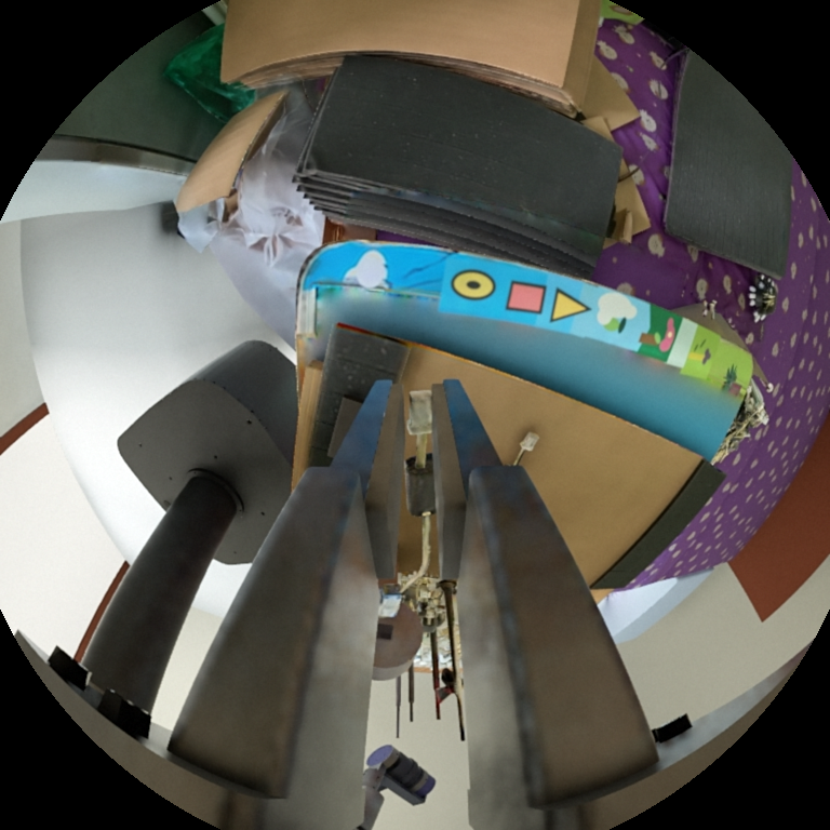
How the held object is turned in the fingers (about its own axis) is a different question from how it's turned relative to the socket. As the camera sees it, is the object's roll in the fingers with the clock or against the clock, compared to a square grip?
against the clock
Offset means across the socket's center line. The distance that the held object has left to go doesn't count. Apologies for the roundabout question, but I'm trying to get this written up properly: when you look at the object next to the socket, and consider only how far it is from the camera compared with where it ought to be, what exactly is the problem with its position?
It's too far from the camera
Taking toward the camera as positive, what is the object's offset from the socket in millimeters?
-3.4 mm
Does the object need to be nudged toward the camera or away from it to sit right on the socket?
Toward it
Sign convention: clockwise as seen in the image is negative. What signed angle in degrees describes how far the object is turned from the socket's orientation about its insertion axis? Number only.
16
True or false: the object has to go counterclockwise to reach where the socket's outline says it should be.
False.
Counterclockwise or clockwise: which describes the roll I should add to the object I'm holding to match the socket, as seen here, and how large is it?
Clockwise, 16°.
